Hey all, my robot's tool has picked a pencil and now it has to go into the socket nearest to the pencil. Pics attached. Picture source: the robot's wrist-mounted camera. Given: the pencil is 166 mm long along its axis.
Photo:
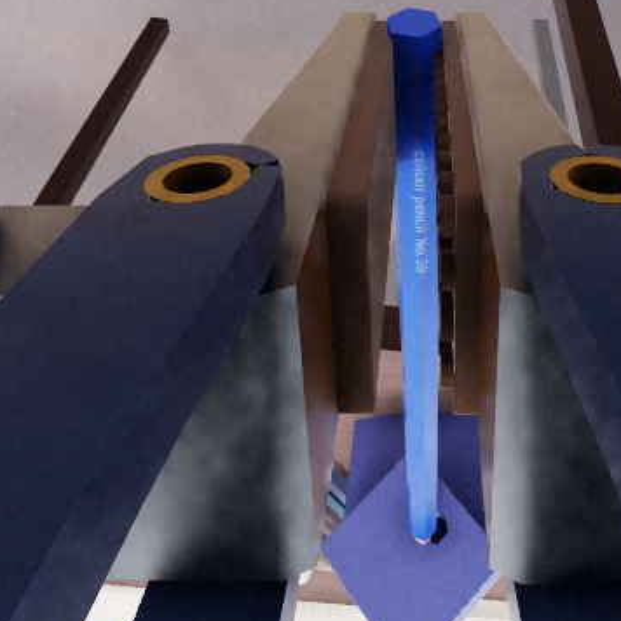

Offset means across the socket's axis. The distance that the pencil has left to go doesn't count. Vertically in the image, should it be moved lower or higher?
Higher
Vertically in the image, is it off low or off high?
Low
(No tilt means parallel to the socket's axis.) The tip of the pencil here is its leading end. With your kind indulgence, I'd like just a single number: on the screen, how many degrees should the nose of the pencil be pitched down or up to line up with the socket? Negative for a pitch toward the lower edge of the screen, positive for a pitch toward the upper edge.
+15°
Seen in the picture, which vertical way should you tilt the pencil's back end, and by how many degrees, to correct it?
Down, 15°
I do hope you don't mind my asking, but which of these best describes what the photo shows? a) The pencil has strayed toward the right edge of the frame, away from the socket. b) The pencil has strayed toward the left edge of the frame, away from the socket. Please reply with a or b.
b
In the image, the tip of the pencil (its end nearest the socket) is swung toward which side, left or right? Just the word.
left
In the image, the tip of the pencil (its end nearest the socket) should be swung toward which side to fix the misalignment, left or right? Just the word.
right
